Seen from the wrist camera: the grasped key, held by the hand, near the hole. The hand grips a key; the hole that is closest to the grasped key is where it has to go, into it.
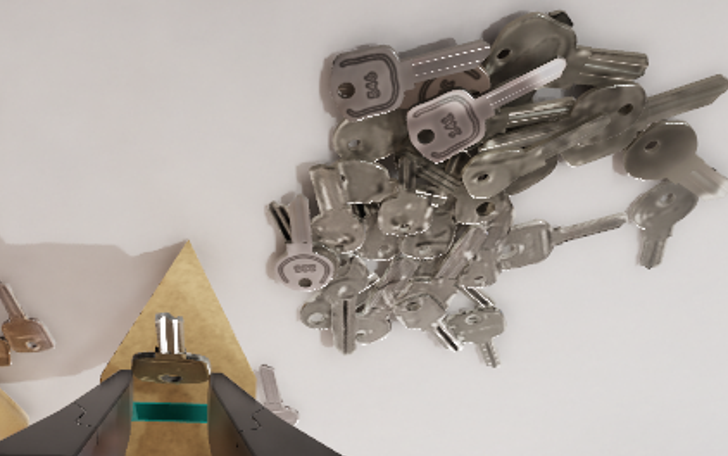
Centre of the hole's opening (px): (175, 412)
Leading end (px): (172, 381)
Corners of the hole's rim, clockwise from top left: (134, 403), (217, 405), (216, 421), (132, 419)
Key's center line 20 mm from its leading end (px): (169, 357)
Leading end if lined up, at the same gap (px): (172, 376)
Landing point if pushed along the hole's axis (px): (174, 417)
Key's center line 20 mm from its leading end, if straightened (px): (168, 339)
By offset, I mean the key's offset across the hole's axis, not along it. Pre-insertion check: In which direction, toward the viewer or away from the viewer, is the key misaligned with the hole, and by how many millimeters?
Toward the viewer, 2 mm
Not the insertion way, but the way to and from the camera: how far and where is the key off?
2 mm too close to the camera
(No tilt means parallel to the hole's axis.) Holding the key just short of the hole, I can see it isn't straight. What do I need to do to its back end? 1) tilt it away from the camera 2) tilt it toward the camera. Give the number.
1
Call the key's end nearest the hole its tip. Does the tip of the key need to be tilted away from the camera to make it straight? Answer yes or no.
no
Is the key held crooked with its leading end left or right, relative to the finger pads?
Right
